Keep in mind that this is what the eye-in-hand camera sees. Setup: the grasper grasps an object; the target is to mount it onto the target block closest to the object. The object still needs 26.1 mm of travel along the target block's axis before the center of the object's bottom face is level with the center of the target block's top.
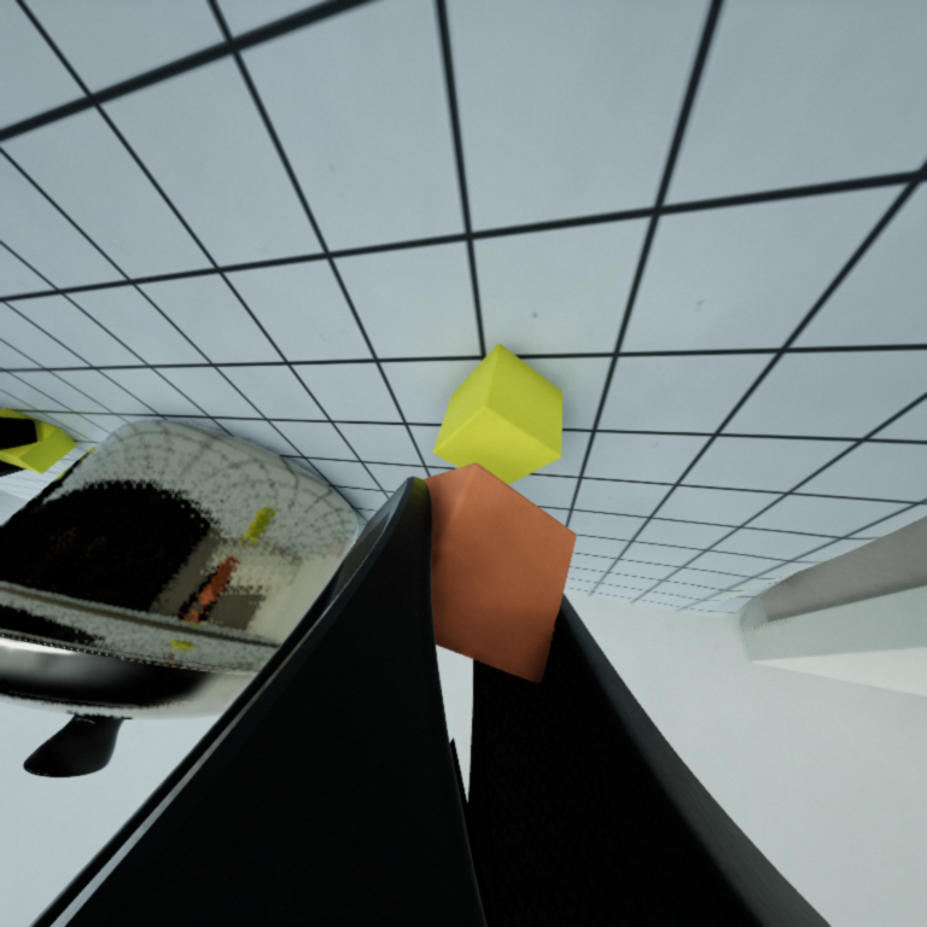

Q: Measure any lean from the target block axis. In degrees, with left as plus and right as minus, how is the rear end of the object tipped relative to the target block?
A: +11°
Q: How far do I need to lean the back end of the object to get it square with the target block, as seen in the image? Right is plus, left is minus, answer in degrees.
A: 11°
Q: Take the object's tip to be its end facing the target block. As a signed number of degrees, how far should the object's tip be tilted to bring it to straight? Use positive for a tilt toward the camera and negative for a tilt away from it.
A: -8°
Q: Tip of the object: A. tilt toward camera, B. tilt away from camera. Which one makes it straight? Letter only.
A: B
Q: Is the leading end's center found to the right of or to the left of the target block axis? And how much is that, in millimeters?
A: 1 mm right
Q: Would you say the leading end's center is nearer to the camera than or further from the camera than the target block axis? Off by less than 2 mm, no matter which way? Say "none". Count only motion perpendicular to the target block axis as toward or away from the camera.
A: nearer
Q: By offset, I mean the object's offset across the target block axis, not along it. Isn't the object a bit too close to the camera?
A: Yes
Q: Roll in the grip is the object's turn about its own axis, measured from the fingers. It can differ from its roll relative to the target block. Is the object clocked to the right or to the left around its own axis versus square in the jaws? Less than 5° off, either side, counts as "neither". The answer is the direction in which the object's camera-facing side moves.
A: neither
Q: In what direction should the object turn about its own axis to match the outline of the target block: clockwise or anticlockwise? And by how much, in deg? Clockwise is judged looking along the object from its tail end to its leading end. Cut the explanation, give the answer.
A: 4° anticlockwise
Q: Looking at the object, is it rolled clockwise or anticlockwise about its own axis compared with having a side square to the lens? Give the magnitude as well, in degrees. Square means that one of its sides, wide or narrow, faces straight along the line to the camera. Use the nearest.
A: 32° clockwise
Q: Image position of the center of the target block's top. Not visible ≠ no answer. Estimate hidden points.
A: (492, 456)
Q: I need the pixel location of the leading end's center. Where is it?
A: (488, 504)
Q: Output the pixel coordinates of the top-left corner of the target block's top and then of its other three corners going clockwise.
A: (430, 454), (483, 406), (563, 458), (499, 490)
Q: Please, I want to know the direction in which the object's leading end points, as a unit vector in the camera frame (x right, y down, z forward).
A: [0.38, -0.83, 0.41]
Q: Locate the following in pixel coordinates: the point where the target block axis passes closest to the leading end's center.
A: (480, 522)
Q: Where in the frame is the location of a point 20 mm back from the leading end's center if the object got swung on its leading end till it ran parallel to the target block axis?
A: (475, 579)
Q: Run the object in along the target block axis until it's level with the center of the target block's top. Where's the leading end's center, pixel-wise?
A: (501, 433)
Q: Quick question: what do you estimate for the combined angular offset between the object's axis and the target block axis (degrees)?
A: 13
